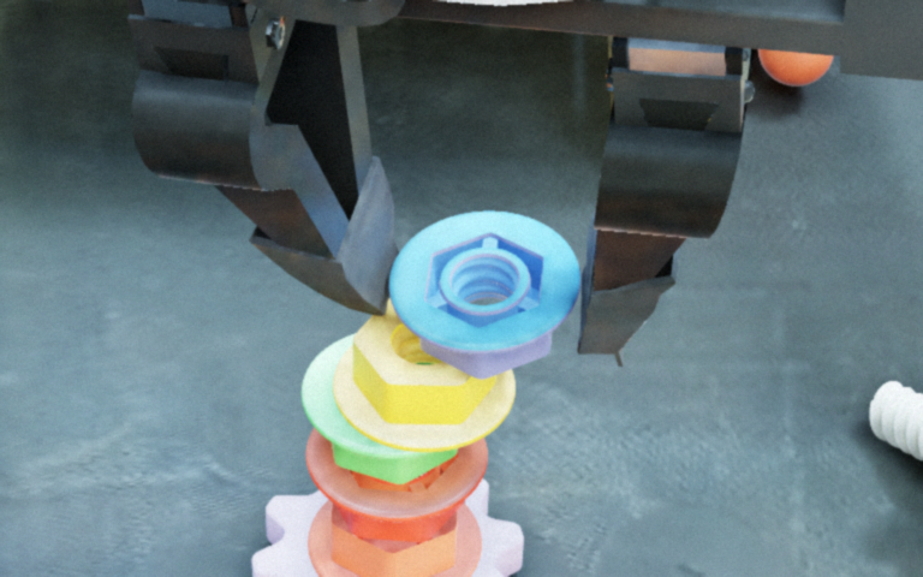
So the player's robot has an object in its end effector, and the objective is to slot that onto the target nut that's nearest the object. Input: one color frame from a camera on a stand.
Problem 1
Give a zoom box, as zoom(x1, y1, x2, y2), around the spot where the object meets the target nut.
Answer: zoom(340, 160, 750, 570)
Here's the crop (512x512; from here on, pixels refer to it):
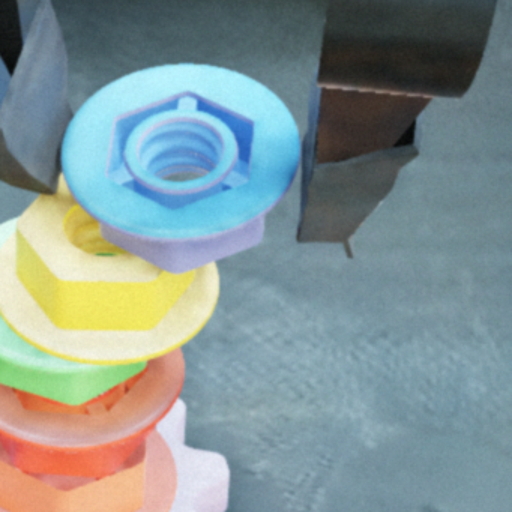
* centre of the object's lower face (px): [184, 205]
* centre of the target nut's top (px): [106, 224]
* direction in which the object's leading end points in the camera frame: [0.06, 0.68, 0.73]
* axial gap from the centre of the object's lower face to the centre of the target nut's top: 3 mm
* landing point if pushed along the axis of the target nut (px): [183, 221]
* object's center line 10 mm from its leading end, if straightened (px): [187, 154]
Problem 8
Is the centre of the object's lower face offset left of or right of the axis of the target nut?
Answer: right
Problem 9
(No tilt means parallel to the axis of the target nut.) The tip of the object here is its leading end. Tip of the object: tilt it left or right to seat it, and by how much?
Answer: Left by 5.0°
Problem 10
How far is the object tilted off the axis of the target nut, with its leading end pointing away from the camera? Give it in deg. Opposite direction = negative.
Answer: 5.5
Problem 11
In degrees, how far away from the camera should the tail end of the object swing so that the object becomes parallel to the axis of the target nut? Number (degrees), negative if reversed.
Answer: 5.5
